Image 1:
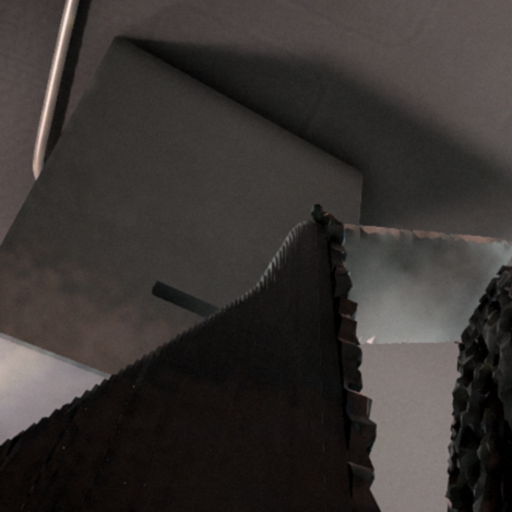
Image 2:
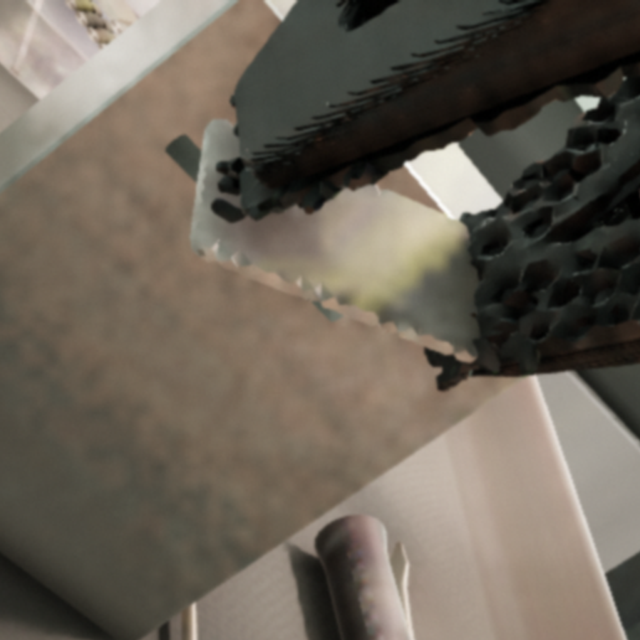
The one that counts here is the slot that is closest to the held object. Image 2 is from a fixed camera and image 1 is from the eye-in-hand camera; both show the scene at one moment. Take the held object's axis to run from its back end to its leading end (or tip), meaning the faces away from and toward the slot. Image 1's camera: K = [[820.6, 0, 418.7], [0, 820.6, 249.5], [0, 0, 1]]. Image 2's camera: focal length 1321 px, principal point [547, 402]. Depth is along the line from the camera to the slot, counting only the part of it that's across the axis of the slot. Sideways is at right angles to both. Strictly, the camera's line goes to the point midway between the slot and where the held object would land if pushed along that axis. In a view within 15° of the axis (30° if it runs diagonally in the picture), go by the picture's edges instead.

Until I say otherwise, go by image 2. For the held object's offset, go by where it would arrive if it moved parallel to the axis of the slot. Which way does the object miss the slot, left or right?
right

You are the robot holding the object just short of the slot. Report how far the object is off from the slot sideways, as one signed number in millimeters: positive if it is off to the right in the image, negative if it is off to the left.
+9.0 mm

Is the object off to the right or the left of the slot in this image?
The right

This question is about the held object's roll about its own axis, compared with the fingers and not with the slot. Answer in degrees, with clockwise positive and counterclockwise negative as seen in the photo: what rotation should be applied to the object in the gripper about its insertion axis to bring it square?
+25°

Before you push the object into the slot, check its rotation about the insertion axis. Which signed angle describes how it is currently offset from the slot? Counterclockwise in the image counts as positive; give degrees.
+22°

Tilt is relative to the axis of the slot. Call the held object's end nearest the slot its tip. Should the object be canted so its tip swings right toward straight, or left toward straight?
Right

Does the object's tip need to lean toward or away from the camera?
It needs to lean away from the camera.

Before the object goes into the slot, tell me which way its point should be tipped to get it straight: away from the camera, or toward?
Away

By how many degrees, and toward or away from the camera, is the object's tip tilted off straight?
16 degrees, toward the camera.

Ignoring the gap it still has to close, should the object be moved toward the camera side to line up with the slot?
No

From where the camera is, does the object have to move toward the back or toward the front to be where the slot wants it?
back

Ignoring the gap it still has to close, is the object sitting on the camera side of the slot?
Yes
